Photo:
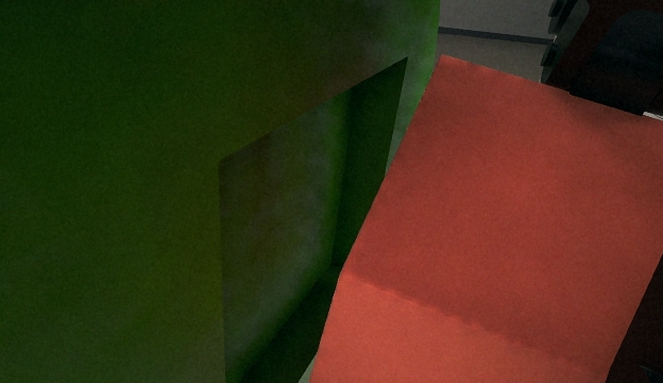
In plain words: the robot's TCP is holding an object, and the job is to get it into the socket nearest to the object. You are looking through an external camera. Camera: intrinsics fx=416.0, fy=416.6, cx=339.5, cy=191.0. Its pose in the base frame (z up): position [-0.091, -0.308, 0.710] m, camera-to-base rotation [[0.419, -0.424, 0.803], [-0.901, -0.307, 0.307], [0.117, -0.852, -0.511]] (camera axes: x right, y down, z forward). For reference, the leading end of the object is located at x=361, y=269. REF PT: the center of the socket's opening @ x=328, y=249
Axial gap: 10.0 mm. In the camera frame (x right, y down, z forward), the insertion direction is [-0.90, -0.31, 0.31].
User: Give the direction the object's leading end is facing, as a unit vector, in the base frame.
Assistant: [-0.13, 0.99, 0.10]

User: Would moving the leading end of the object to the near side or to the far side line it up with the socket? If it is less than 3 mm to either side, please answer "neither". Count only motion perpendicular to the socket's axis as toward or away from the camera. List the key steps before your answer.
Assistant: Leading end at x=361, y=269, socket at x=328, y=249
Gap along the axis ≈ 10.0 mm
Pushed straight in, it lands at x=317, y=252
Its miss has a component of 9.5 px to the near side
Scale that way ≈ 1.37 px/mm
Offset = 9.5 / 1.37 = 6.9 mm
=> Far side

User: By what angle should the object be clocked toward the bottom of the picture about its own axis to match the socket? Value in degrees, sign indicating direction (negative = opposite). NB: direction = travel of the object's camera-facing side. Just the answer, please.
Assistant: -5

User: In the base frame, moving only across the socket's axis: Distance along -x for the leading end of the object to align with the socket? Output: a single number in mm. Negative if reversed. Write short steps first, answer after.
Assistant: Move toward the bottom of the picture ≈ -1.5 mm, along [-0.66, 0.00, -0.75]
Move to the far side ≈ 7.0 mm, along [0.75, 0.00, -0.66]
x: -1.5 × -0.66 + 7.0 × 0.75 = 6.2 mm
=> -6.2

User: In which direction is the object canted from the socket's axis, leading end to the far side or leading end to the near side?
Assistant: Near side

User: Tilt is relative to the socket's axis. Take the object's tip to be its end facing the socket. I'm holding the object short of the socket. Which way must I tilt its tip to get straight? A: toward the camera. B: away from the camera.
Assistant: B

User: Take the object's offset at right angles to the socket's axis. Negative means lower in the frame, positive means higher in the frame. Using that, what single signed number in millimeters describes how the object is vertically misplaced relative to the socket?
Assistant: -1.5 mm

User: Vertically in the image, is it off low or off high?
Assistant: Low
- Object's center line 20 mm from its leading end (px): x=457, y=307
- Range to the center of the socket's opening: 9.5 cm
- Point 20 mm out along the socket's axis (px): x=413, y=282
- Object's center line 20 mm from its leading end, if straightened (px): x=459, y=308
